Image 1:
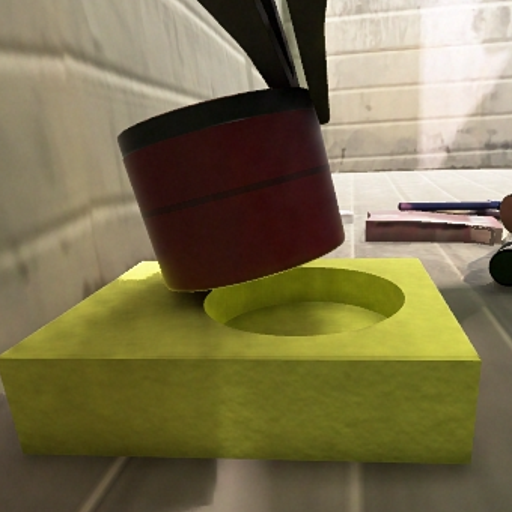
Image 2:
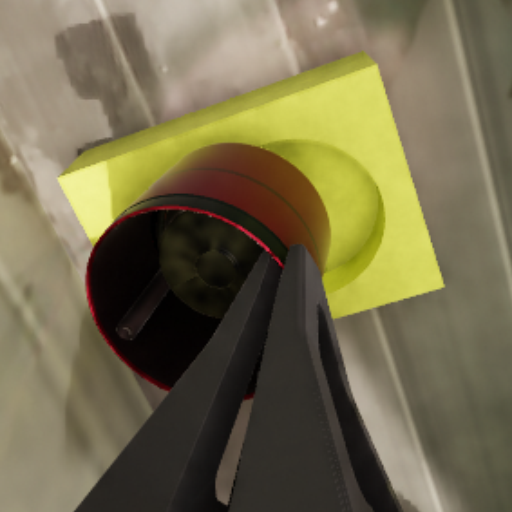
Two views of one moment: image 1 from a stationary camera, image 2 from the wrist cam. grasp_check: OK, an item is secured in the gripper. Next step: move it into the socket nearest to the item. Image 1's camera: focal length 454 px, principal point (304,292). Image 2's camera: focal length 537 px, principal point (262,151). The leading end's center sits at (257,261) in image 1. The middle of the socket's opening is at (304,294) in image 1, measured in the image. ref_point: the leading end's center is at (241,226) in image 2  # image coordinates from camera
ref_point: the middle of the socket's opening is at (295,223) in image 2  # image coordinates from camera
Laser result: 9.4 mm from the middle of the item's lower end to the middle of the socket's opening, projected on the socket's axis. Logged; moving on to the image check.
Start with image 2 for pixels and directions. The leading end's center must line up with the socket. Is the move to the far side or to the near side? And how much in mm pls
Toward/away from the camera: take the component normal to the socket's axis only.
2.8 mm to the far side

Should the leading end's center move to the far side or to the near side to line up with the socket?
Far side

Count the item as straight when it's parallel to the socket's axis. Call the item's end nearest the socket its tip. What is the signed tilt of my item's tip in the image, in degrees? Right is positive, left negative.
13°

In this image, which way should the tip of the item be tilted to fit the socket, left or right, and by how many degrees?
Left, 13 degrees

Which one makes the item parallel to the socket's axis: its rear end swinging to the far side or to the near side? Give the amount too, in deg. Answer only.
2° to the near side

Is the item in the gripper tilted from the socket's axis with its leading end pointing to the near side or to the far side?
Near side

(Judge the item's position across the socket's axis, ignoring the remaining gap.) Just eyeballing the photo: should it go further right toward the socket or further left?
It should go further right.
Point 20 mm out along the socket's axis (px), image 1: (302,237)
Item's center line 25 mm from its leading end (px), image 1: (237,193)
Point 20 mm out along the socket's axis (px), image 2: (297,250)
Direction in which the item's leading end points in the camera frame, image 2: [0.25, -0.34, 0.91]
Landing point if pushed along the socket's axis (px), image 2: (242,214)
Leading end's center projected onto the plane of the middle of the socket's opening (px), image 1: (259,285)

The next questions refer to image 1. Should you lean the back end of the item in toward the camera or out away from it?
toward

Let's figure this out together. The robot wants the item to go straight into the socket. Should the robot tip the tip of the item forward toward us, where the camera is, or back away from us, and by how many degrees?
Back away from us, 5 degrees.
